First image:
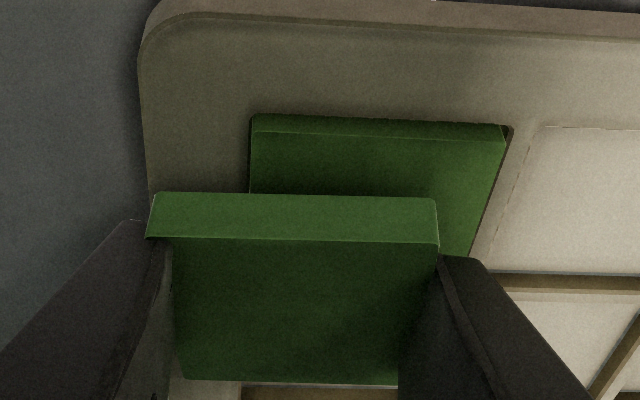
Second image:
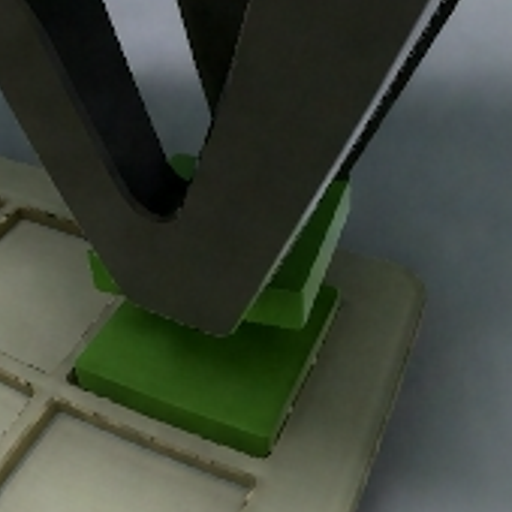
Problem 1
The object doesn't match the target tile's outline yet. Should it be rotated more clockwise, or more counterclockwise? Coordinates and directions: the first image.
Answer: It should be rotated more clockwise.

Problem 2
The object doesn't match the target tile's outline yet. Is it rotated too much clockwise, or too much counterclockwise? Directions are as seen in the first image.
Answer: It's rotated too much counterclockwise.

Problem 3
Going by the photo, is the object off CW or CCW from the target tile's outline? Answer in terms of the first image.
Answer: It's off 5° CCW.

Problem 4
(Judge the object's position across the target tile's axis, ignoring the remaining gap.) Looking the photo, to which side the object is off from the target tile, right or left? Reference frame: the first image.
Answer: Left

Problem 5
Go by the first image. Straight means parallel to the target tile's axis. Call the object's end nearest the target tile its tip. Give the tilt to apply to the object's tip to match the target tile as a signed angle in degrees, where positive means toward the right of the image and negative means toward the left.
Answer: -4°

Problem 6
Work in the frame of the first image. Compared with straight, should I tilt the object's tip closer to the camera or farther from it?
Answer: Farther from the camera.
